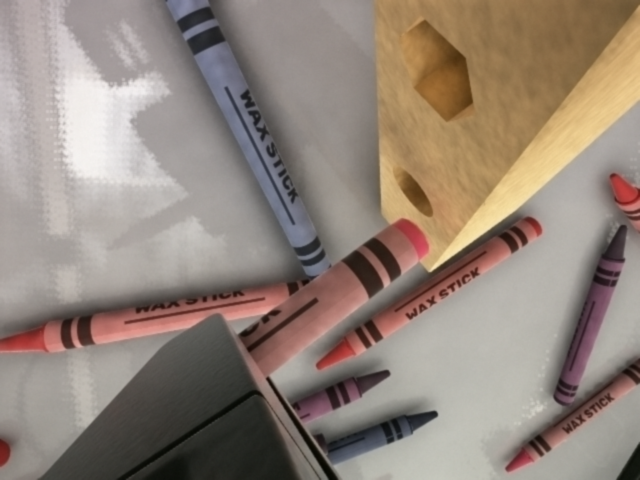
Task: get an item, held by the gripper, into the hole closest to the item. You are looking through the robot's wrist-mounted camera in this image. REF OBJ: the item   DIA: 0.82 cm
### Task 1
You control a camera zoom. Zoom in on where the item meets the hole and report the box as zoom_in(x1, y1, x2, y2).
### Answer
zoom_in(250, 50, 590, 390)
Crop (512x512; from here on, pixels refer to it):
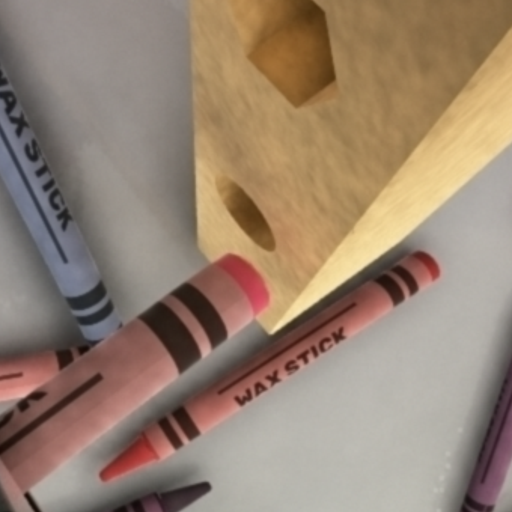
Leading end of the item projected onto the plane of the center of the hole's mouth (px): (290, 248)

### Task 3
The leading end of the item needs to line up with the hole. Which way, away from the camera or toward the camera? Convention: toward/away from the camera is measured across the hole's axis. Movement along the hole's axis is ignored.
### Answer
Away

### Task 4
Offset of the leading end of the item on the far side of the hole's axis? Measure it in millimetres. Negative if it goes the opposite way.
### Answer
-6.7

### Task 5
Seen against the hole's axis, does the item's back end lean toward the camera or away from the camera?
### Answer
Toward

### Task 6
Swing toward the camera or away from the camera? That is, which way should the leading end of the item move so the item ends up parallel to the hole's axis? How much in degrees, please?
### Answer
Toward, 11°

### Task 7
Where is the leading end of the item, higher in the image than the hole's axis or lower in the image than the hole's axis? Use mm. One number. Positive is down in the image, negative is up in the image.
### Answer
+6.9

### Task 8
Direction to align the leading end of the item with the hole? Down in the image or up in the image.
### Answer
Up
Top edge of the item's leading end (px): (227, 251)
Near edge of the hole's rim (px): (254, 202)

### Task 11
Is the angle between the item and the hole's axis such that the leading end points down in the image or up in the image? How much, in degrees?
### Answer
0°
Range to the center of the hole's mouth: 7.6 cm
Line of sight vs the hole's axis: 75°
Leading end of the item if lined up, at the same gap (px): (206, 240)
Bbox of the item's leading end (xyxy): [225, 250, 272, 306]
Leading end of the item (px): (248, 278)
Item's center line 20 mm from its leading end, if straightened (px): (111, 377)
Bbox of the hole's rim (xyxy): [214, 173, 276, 251]
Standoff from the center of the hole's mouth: 6.2 mm
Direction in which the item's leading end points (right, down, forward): [0.81, -0.56, 0.18]
